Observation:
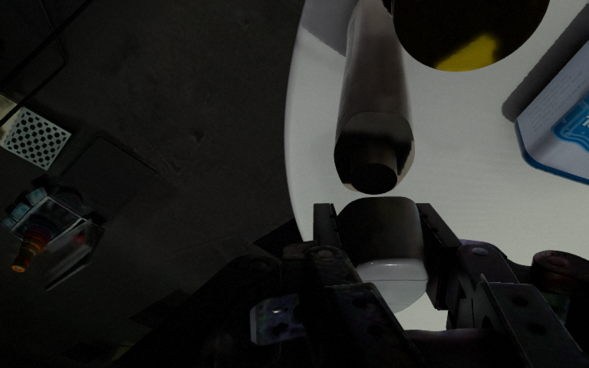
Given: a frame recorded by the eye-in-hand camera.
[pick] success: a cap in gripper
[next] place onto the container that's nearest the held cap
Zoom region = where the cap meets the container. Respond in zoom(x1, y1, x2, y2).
zoom(270, 90, 490, 310)
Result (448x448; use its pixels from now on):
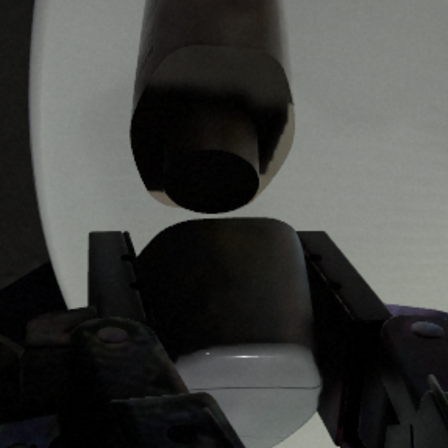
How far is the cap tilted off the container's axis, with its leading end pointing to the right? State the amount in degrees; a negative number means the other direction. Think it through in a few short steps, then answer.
Leading end at (211, 288)
20 mm back along its center line: (226, 396)
If it were straight, that would be at (209, 389)
The difference has a component of 17.2 px to the right
At about 6.28 px/mm, that's 17.2 / 6.28 = 2.7 mm
Its back end leans asin(2.7 / 20) = 8° that way, so its leading end points to the left
Final answer: -8
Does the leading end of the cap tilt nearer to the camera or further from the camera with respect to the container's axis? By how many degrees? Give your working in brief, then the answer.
Leading end at (211, 288)
20 mm back along its center line: (226, 396)
If it were straight, that would be at (209, 389)
The difference has a component of 8.0 px further from the camera
At about 3.11 px/mm, that's 8.0 / 3.11 = 2.6 mm
Its back end leans asin(2.6 / 20) = 7° that way, so its leading end points nearer to the camera
Final answer: Nearer, 7°
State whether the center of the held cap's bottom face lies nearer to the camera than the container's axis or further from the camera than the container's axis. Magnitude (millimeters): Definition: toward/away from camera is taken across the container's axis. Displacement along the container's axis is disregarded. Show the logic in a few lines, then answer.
Leading end at (211, 288), container at (211, 183)
Gap along the axis ≈ 22.5 mm
Pushed straight on, it lands at (212, 192)
Its miss has a component of 9.3 px further from the camera
Scale that way ≈ 3.51 px/mm
Offset = 9.3 / 3.51 = 2.6 mm
Final answer: Further, 2.6 mm
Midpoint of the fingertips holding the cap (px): (201, 283)
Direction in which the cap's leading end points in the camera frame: [-0.03, -0.82, 0.57]
